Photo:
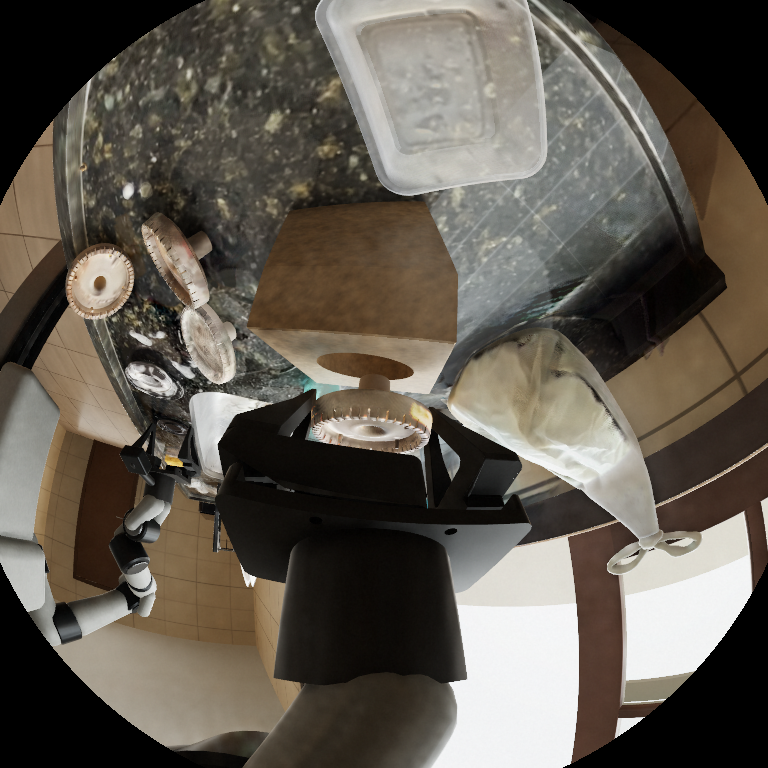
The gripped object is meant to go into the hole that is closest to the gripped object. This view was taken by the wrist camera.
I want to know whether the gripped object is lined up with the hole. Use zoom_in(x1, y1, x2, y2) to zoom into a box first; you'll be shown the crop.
zoom_in(250, 270, 490, 510)
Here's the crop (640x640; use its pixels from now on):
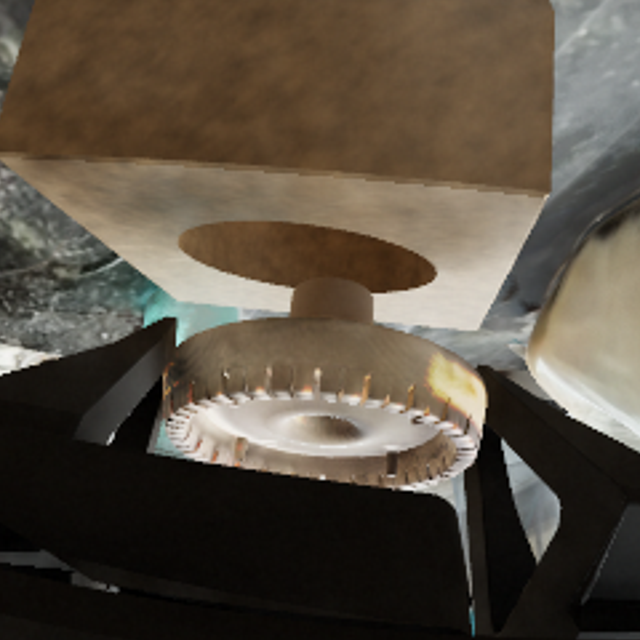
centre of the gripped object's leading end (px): x=333, y=297
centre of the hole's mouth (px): x=306, y=262
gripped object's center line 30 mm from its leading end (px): x=322, y=418
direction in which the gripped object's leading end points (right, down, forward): [0.06, -0.87, 0.49]
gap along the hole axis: 0.0072 m
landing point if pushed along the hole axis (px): x=336, y=267
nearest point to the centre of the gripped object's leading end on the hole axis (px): x=302, y=292
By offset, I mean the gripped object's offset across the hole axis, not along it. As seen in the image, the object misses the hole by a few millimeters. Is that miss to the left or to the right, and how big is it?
To the right, 7.1 mm
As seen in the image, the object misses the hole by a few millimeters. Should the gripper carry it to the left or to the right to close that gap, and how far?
To the left, 7.1 mm
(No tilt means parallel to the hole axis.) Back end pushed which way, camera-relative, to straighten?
Away from the camera.
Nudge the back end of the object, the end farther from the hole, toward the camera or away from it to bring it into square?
Away from it
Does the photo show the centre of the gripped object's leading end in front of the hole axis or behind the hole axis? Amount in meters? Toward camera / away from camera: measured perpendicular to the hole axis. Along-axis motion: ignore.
Unclear from this view: somewhere between 0.0020 m in front and 0.0100 m behind. I'd look again from closer, or from another side.
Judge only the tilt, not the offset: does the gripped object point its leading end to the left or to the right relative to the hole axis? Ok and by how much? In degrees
left, 1.2 degrees
